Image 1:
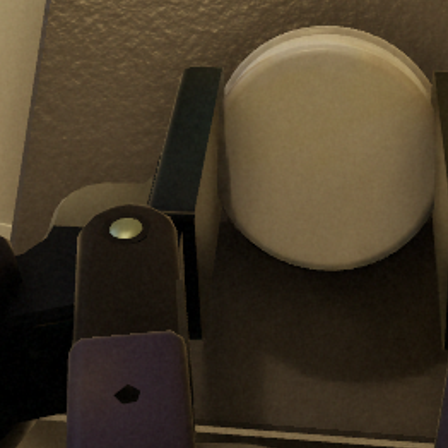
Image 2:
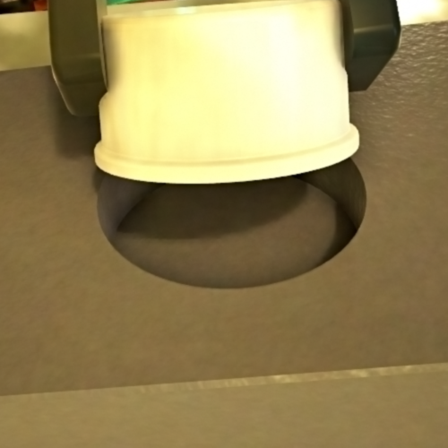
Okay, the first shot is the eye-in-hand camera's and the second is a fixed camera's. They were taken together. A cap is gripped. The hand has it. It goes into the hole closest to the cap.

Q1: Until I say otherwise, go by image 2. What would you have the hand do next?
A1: Tilt the cap's rear end 25 degrees toward the camera, pivoting on its lower end. Then push it straight in.
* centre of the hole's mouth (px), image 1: [327, 152]
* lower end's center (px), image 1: [329, 136]
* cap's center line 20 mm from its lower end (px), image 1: [327, 158]
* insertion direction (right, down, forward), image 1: [0.03, 0.40, 0.91]
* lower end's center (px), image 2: [223, 149]
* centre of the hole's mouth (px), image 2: [227, 190]
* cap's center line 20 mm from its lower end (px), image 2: [213, 11]
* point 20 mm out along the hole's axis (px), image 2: [218, 80]
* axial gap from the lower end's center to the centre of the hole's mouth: 8.3 mm
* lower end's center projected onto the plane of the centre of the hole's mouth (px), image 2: [227, 192]
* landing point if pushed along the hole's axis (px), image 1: [328, 150]
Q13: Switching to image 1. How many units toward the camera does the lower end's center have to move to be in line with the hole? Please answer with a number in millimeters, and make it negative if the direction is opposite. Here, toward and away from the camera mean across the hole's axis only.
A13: 0.4
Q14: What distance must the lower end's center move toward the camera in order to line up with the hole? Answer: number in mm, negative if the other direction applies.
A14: 0.4
